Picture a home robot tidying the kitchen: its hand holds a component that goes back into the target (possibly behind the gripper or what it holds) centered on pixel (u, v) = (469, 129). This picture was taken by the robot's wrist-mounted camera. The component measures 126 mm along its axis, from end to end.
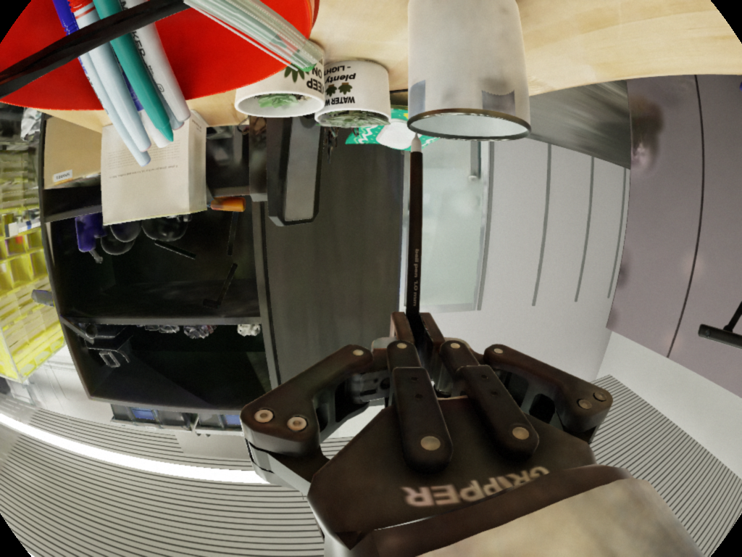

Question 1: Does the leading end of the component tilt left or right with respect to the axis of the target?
Left
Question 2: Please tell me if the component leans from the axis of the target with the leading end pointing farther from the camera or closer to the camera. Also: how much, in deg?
16° farther
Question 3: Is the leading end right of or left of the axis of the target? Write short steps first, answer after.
Leading end at (416, 131), target at (469, 129)
Gap along the axis ≈ 2.7 mm
Pushed straight in, it lands at (416, 127)
Its miss has a component of 53.1 px left
Scale that way ≈ 1.69 px/mm
Offset = 53.1 / 1.69 = 31.4 mm
Final answer: Left
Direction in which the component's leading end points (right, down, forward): [0.04, -1.00, 0.01]
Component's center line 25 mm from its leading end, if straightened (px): (415, 172)
